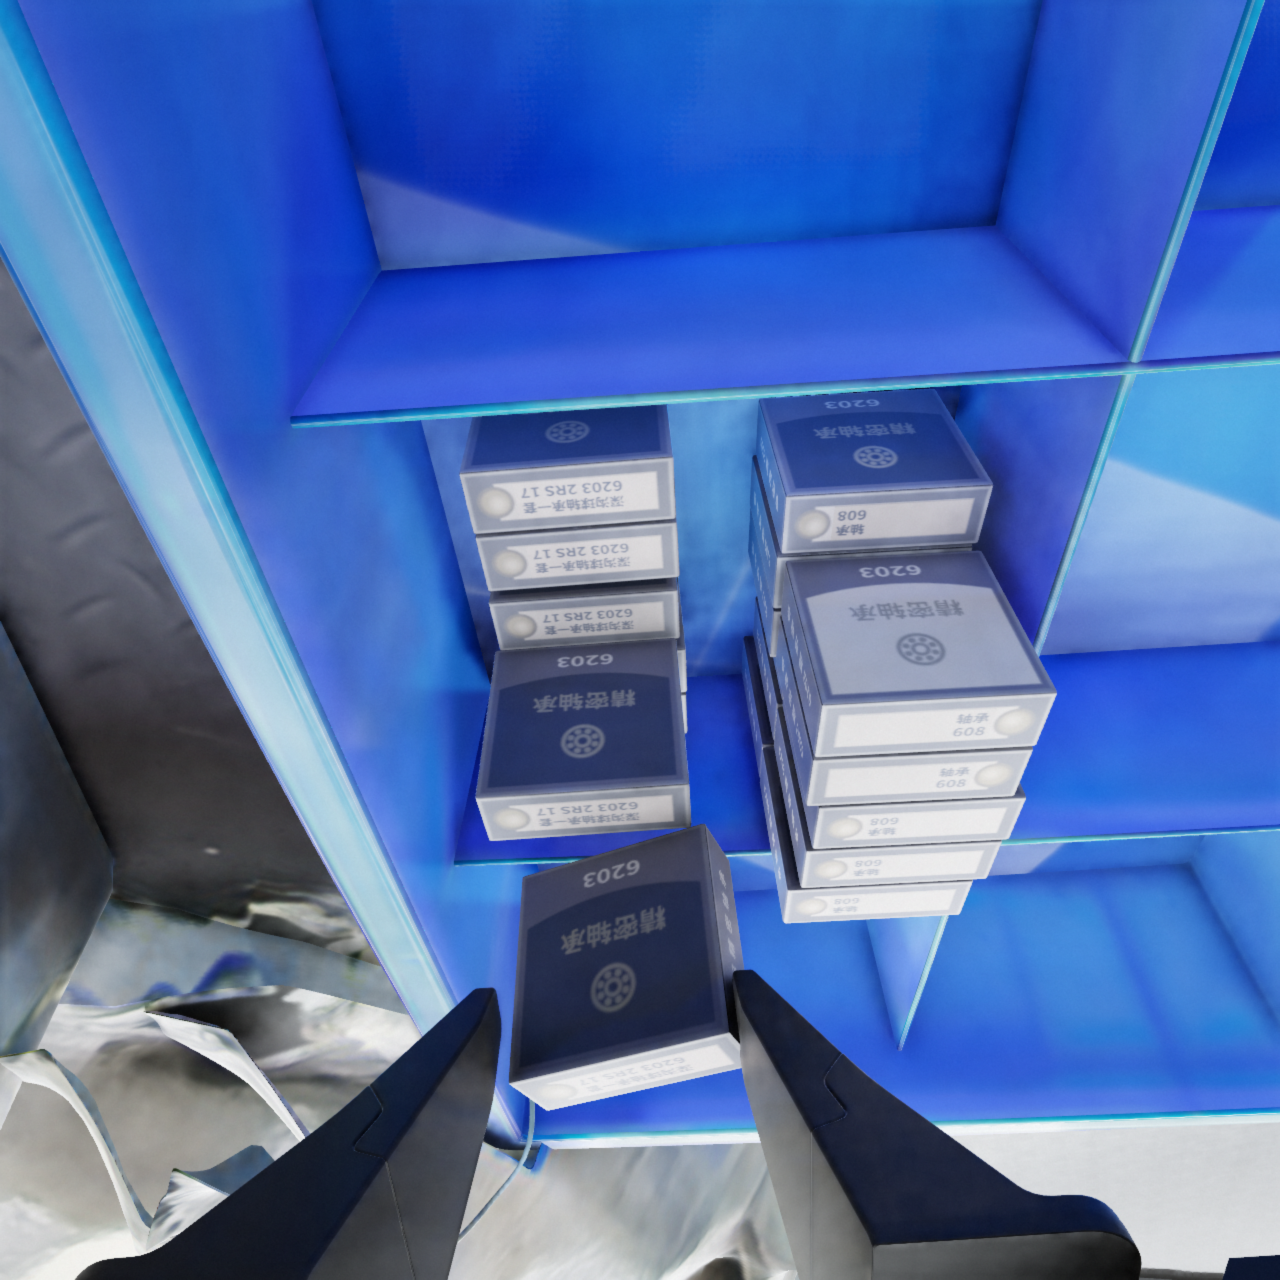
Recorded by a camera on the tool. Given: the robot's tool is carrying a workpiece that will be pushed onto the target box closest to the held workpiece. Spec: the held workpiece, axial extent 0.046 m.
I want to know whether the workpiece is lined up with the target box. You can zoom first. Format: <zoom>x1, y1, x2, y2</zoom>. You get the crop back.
<zoom>320, 630, 970, 1280</zoom>
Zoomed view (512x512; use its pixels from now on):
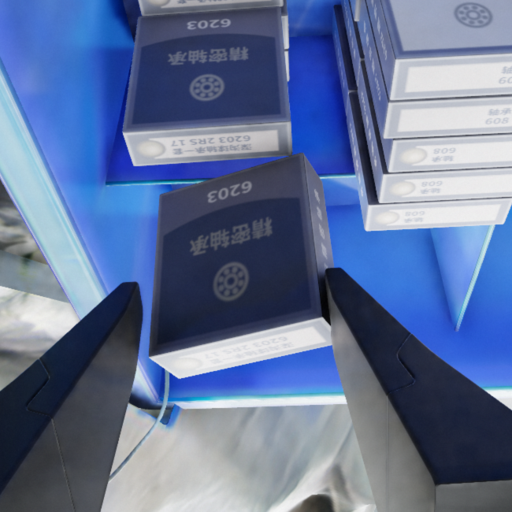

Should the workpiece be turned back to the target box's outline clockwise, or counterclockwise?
clockwise

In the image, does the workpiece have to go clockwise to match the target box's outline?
Yes.

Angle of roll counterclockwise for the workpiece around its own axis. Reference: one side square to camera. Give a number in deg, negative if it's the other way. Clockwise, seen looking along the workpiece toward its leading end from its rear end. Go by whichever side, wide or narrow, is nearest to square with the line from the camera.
23

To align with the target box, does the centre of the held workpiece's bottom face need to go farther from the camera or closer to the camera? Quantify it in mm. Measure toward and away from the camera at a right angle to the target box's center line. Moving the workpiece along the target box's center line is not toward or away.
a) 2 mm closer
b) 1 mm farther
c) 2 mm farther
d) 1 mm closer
c

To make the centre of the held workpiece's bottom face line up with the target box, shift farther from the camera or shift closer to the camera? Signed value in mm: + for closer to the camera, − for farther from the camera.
-2

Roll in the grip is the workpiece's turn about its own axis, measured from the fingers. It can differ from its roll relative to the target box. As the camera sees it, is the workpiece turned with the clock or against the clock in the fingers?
against
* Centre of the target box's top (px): (223, 71)
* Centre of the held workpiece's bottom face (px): (240, 187)
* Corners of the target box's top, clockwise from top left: (153, 59), (289, 50), (290, 83), (161, 91)
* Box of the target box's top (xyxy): [153, 50, 290, 91]
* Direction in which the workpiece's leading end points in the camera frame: [-0.04, -0.66, 0.75]
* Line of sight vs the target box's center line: 48°
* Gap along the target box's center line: 47 mm
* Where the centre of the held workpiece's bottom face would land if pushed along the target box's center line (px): (238, 67)
